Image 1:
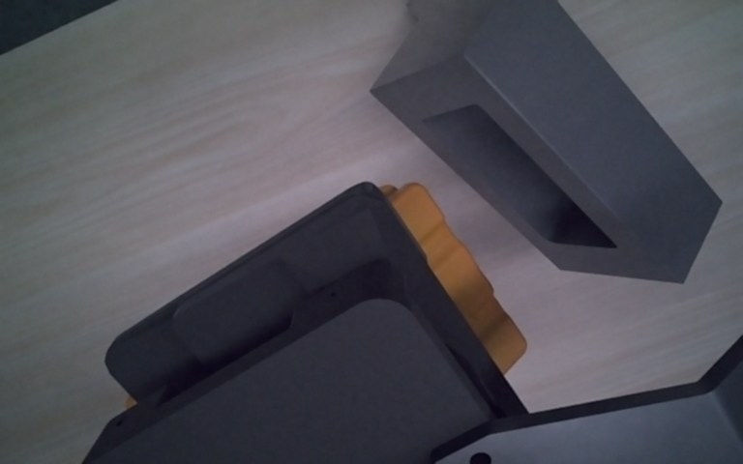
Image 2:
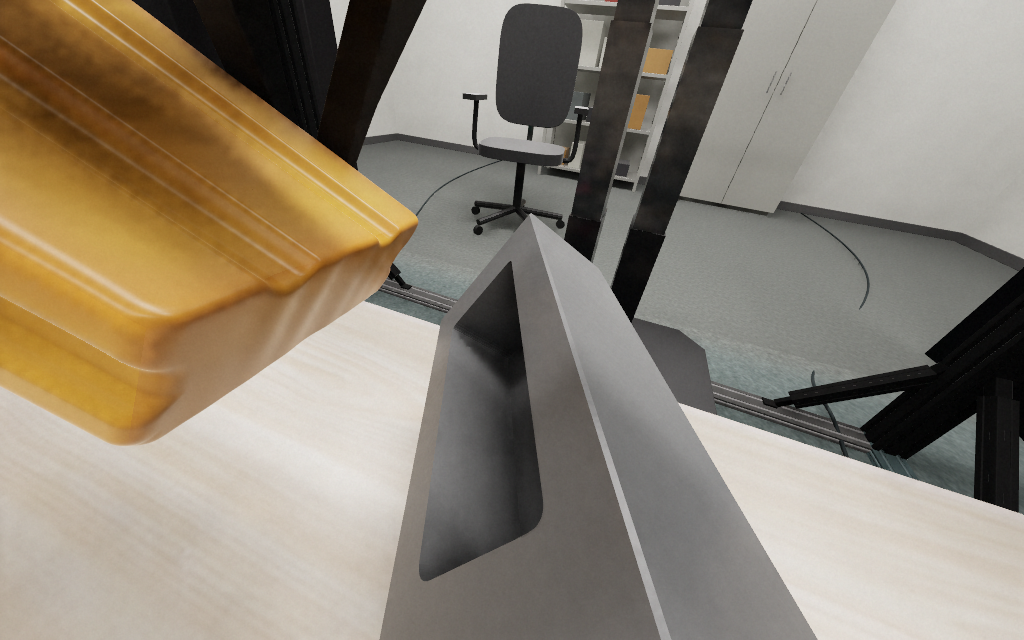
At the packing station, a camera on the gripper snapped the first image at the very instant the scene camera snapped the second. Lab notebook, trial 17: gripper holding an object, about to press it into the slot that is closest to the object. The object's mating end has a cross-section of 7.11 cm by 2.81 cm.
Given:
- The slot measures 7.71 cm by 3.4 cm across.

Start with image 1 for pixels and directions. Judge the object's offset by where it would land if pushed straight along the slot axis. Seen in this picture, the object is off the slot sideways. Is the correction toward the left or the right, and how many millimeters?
Toward the right, 4.2 mm
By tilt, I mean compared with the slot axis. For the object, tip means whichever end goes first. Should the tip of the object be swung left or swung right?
It should be swung left.
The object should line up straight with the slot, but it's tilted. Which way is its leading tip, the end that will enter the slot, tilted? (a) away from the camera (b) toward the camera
a
